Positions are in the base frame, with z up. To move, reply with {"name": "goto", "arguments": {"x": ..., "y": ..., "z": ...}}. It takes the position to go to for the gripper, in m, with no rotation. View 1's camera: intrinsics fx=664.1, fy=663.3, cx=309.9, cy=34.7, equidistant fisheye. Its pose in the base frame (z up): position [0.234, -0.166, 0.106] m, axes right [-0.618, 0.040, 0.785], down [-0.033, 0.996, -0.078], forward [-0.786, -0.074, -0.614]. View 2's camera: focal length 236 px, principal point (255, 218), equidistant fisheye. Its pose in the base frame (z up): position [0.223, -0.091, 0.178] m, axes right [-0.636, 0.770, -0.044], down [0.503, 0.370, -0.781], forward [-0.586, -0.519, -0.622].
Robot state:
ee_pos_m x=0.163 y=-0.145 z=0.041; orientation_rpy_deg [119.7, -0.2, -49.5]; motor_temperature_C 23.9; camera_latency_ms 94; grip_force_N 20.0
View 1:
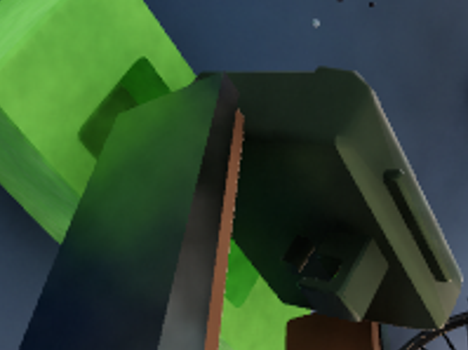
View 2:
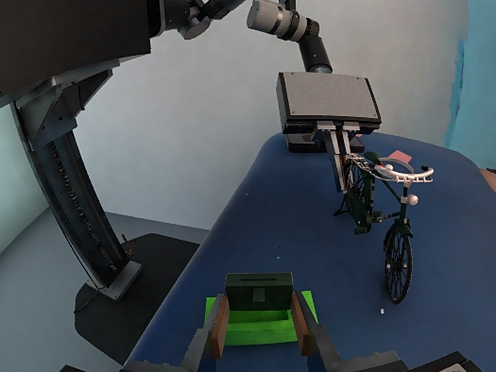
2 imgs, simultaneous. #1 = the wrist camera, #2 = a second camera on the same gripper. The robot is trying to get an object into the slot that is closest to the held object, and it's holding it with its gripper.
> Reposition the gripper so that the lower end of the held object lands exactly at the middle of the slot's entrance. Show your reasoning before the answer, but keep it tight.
Now at x=0.163 y=-0.145 z=0.041
Move by x=0.003 y=0.000 z=-0.009
x: 0.163 + 0.003 = 0.166
y: -0.145 + 0.000 = -0.145
z: 0.041 - 0.009 = 0.032
Answer: {"name": "goto", "arguments": {"x": 0.166, "y": -0.145, "z": 0.032}}

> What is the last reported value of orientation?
[119.7, -0.2, -49.5]
